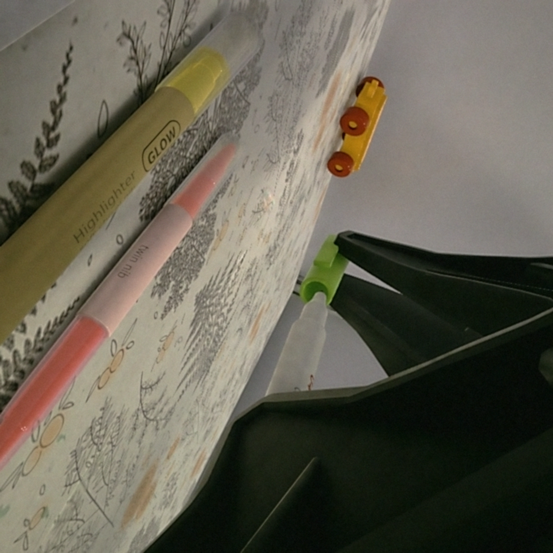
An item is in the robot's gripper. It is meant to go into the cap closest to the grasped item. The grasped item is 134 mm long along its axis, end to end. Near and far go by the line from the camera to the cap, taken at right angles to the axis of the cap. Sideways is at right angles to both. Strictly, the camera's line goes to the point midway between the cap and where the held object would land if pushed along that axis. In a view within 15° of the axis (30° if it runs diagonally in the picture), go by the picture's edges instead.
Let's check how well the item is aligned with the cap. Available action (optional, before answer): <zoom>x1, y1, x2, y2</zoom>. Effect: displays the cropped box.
<zoom>280, 240, 380, 340</zoom>
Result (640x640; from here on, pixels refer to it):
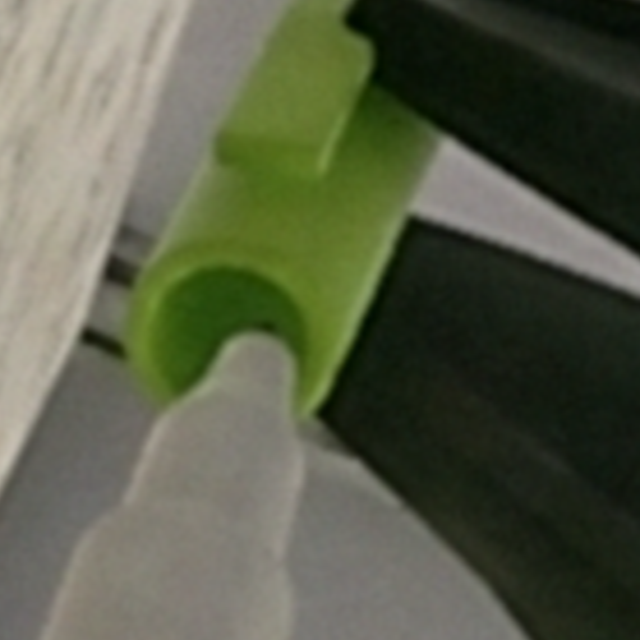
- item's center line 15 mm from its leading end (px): [216, 489]
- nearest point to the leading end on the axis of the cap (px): [217, 362]
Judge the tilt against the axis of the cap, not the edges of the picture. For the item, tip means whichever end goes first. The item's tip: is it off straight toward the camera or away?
Toward, by 7°.
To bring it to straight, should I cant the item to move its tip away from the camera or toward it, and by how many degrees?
Tip away from the camera, 7°
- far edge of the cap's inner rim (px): [196, 406]
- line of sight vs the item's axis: 32 degrees
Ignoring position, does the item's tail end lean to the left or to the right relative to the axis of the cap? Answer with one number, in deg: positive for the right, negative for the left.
+4
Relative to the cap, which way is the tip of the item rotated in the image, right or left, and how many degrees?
Left, 4 degrees
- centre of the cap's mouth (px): [229, 341]
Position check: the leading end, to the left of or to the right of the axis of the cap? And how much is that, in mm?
1.5 mm right
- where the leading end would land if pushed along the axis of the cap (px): [280, 305]
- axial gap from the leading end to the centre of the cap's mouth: 2.8 mm
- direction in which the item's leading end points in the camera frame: [0.24, -0.48, 0.84]
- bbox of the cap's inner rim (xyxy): [149, 265, 309, 415]
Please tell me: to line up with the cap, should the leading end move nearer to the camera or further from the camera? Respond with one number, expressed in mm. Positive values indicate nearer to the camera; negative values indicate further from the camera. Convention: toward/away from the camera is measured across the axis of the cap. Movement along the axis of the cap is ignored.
-3.1
